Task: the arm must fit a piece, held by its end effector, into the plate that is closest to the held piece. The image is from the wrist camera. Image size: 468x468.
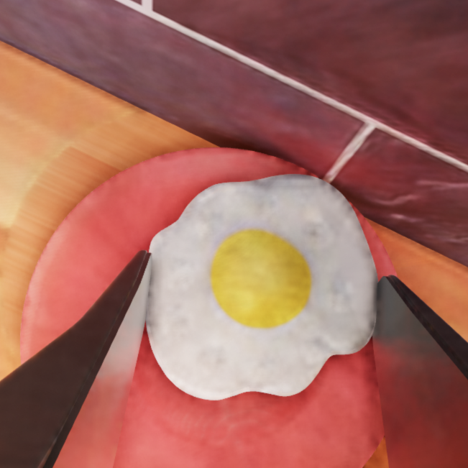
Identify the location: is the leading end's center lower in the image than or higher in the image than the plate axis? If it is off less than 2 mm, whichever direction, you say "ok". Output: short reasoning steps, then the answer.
Leading end at [259, 282], plate at [230, 323]
Gap along the axis ≈ 7.6 mm
Pushed straight in, it lands at [254, 288]
Its miss has a component of 36.0 px up in the image
Scale that way ≈ 3.95 px/mm
Offset = 36.0 / 3.95 = 9.1 mm
Answer: higher
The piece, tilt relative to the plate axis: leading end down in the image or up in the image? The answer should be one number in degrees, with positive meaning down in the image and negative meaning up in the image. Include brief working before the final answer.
Leading end at [259, 282]
10 mm back along its center line: [264, 276]
If it were straight, that would be at [267, 273]
The difference has a component of 2.9 px down in the image
At about 4.32 px/mm, that's 2.9 / 4.32 = 0.7 mm
Its back end leans asin(0.7 / 10) = 4° that way, so its leading end points up in the image
Answer: -4
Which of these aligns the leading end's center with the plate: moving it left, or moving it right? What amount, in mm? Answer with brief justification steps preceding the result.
Leading end at [259, 282], plate at [230, 323]
Gap along the axis ≈ 7.6 mm
Pushed straight in, it lands at [254, 288]
Its miss has a component of 23.1 px right
Scale that way ≈ 3.91 px/mm
Offset = 23.1 / 3.91 = 5.9 mm
Answer: left, 5.9 mm
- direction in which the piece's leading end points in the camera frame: [-0.11, 0.26, 0.96]
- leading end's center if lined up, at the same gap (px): [235, 319]
